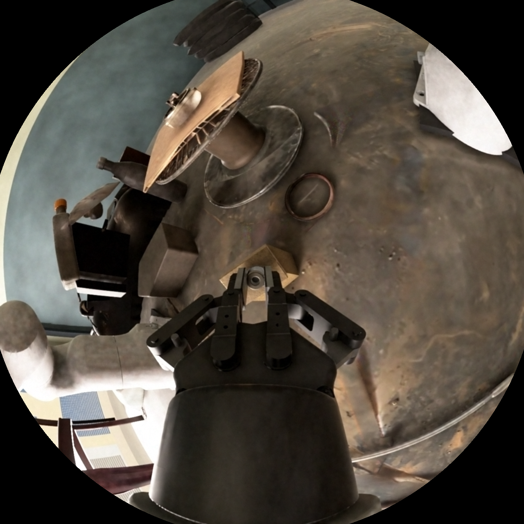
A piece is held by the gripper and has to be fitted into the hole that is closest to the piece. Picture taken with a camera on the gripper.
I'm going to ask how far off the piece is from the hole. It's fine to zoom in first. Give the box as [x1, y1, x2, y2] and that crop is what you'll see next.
[190, 230, 290, 330]
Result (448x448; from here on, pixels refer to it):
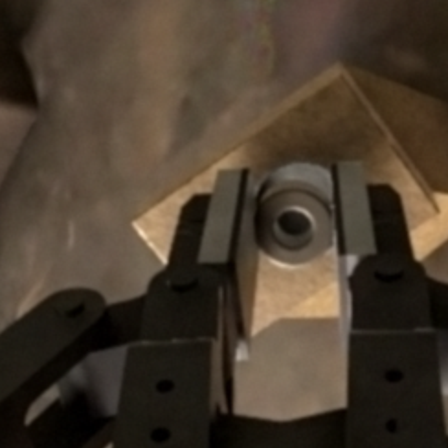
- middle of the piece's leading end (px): (295, 217)
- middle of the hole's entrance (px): (302, 210)
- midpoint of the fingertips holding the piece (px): (293, 221)
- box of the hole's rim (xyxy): [253, 163, 352, 255]
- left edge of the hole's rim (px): (253, 207)
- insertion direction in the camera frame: [0.00, -0.26, 0.96]
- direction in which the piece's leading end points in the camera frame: [0.00, -0.13, 0.99]
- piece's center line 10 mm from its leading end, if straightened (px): (293, 234)
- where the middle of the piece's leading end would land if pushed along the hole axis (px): (295, 210)

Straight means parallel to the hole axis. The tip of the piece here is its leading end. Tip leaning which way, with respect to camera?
Away from the camera.

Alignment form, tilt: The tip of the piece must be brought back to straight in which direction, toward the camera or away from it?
The tip must be brought back 7.5° toward the camera.
